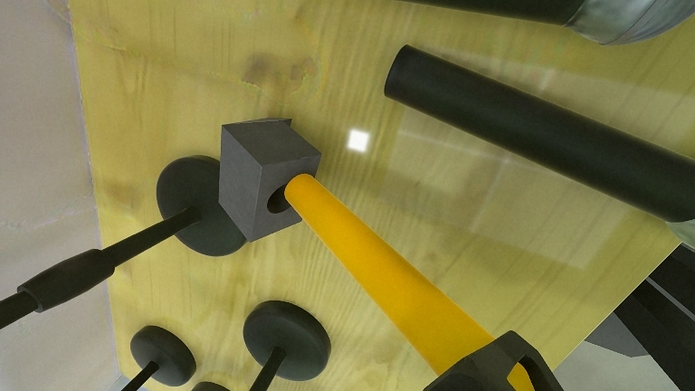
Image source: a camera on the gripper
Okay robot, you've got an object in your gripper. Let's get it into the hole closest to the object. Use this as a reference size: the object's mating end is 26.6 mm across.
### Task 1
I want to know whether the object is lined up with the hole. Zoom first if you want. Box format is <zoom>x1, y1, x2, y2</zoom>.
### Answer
<zoom>240, 110, 400, 270</zoom>
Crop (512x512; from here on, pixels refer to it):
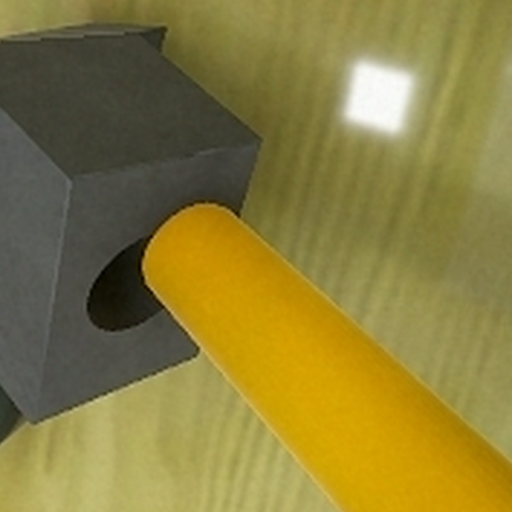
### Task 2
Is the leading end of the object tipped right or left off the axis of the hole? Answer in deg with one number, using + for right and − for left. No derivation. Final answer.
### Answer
1
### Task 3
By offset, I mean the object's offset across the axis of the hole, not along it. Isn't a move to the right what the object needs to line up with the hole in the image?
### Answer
No
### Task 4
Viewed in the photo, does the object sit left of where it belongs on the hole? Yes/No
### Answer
No
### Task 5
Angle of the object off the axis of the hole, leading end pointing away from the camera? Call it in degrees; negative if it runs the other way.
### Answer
1
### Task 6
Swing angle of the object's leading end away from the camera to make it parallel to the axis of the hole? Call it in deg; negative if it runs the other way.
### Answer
-1
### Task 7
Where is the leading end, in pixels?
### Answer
(184, 243)
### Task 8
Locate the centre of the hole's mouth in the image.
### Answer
(142, 282)
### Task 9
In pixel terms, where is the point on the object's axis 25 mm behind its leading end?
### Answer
(254, 314)
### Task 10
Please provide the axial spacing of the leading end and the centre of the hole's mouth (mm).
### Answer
0.8
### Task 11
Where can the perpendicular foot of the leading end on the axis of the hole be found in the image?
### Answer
(144, 284)
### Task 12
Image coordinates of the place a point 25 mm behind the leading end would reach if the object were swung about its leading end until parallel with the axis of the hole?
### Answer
(255, 313)
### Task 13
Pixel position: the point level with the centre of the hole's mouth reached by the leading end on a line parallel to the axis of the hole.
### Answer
(182, 241)
